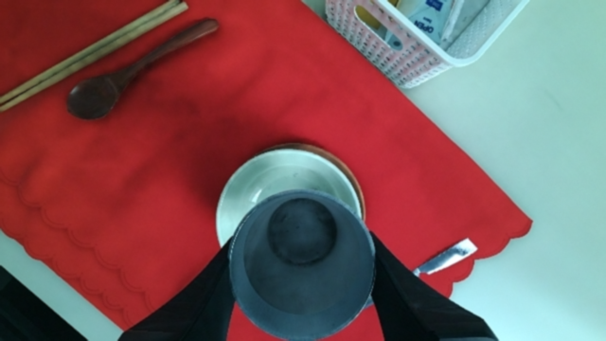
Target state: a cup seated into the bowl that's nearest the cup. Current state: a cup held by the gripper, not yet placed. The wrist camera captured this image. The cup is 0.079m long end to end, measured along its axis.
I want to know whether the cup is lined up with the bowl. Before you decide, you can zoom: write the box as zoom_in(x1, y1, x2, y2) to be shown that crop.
zoom_in(140, 11, 470, 341)
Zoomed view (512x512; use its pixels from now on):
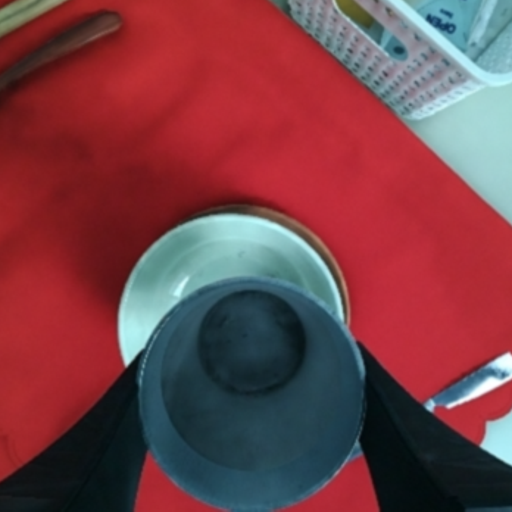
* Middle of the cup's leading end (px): (251, 341)
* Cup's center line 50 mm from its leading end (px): (251, 367)
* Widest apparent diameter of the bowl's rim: 215 px
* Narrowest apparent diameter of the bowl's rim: 212 px
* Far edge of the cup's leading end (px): (245, 393)
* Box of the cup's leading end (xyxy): [200, 289, 303, 393]
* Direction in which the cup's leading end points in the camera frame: [0.00, 0.05, 1.00]

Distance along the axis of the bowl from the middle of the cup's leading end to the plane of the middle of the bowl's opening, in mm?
Unclear when looking along the axis: probably 0 to 11 mm. A look from the side would help.
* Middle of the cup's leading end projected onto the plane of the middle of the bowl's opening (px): (251, 339)
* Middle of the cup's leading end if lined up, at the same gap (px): (230, 329)

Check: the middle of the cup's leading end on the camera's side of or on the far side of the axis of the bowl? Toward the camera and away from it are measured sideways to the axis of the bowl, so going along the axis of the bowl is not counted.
Far side

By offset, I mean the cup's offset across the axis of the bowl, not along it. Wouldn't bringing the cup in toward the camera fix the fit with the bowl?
Yes

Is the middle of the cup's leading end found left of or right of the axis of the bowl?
Right

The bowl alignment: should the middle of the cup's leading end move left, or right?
Left

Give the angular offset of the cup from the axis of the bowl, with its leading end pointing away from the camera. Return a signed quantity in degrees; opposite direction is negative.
4

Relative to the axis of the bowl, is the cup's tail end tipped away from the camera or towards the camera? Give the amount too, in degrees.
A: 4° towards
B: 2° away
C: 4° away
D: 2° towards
A
